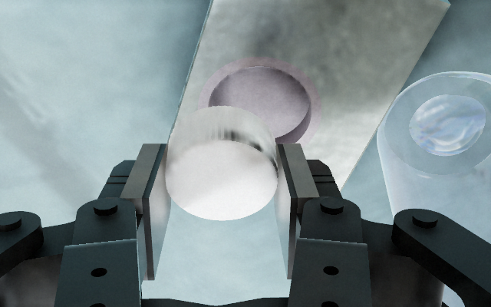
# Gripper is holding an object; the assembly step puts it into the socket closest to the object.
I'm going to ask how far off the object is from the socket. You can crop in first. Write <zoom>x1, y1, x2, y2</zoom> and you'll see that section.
<zoom>120, 0, 370, 250</zoom>
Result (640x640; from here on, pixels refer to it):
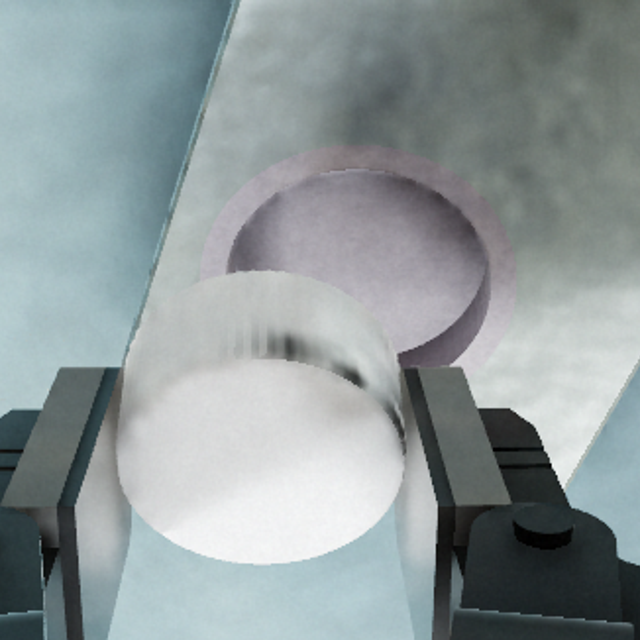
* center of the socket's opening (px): x=357, y=288
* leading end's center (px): x=263, y=374
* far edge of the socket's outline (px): x=346, y=395
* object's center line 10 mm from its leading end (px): x=262, y=433
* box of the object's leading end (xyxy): [126, 263, 399, 472]
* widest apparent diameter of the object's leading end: 273 px
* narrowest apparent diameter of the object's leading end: 207 px
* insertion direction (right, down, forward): [0.04, -0.59, 0.81]
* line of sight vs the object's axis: 40.3°
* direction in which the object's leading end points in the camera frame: [-0.02, -0.66, 0.75]
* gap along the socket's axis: 30 mm
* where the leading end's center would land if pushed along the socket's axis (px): x=280, y=244
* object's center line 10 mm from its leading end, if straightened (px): x=256, y=427
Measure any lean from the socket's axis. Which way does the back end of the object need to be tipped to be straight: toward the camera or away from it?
The back end needs to be tipped toward the camera.
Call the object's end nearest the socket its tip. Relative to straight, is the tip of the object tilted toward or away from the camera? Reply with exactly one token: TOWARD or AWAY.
TOWARD
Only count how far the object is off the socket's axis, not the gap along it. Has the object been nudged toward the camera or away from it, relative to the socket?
Toward it
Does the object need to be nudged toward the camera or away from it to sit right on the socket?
Away from it
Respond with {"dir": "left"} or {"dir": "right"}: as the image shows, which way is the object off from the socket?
{"dir": "left"}
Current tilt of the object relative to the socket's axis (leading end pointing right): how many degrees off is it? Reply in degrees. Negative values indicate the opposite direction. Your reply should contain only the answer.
-4.0
